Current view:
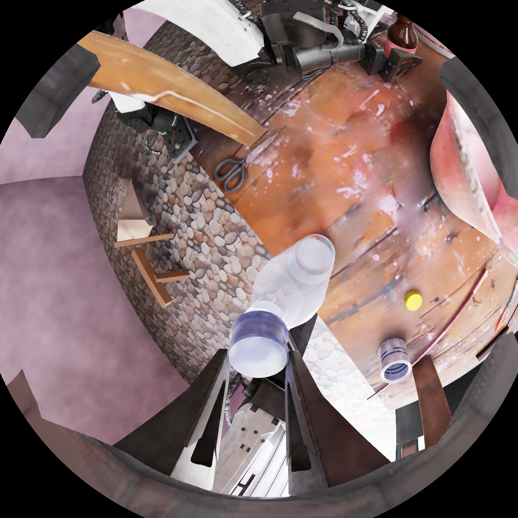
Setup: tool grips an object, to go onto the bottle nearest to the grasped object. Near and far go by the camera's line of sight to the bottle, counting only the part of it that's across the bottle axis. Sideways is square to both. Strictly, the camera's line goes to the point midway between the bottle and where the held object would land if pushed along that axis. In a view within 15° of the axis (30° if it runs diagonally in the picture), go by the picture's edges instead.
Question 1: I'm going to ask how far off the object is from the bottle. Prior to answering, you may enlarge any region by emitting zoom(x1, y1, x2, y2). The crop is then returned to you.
zoom(190, 280, 300, 390)
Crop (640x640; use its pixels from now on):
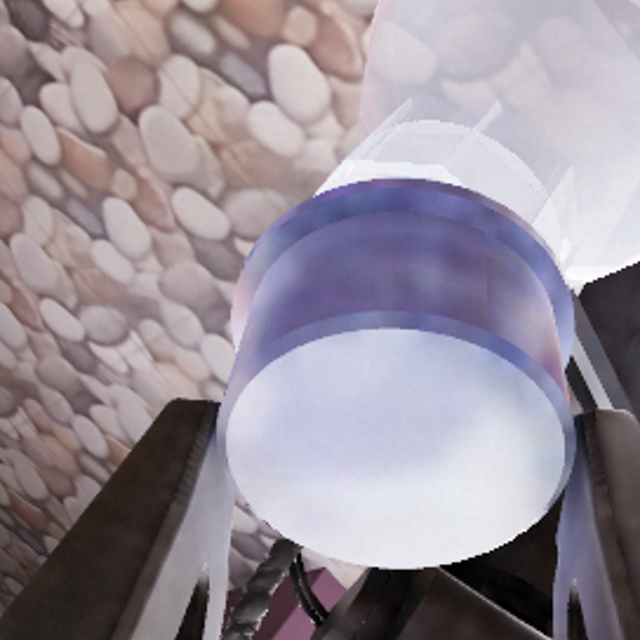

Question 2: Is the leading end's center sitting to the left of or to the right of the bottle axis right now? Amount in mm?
2.5 mm right

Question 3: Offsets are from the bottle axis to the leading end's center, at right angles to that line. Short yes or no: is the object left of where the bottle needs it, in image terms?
No

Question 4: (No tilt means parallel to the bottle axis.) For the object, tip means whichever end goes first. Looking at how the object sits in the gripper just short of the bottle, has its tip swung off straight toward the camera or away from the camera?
Its tip has swung 13° away from the camera.

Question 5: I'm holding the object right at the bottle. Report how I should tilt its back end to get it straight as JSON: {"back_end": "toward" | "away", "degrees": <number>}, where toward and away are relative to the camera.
{"back_end": "away", "degrees": 13}

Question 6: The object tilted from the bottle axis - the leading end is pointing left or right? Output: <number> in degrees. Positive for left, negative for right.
19

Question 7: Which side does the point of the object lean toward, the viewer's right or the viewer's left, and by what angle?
The viewer's left, 19°

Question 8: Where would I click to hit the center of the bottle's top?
(411, 272)

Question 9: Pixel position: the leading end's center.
(402, 323)

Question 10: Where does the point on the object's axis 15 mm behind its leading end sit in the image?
(397, 422)

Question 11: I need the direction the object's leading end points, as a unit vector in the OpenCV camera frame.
[0.03, -0.23, 0.97]

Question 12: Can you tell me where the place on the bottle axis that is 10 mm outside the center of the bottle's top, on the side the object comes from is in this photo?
(369, 325)

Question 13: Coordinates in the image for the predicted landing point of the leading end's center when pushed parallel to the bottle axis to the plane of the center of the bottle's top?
(432, 284)
